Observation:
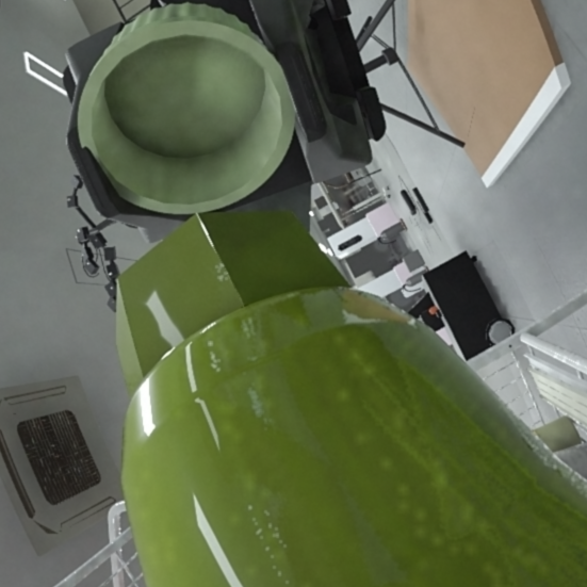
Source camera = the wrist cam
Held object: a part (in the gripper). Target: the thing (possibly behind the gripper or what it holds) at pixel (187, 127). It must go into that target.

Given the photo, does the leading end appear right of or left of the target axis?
Right
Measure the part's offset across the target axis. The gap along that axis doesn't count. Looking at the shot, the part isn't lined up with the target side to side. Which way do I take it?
Left
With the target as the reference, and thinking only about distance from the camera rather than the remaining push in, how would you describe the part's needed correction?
Closer to the camera
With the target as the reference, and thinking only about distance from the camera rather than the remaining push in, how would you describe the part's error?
Further from the camera than the target
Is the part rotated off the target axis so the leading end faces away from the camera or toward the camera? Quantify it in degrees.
Away, 2 degrees
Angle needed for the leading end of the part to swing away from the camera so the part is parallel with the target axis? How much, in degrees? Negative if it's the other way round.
-2
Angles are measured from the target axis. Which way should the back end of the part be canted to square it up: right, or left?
It should be canted left.
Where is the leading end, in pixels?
(223, 302)
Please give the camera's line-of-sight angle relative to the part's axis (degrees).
50 degrees
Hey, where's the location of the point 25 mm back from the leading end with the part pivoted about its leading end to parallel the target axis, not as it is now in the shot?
(266, 519)
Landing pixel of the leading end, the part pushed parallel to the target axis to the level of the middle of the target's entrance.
(204, 177)
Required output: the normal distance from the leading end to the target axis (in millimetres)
9.4 mm
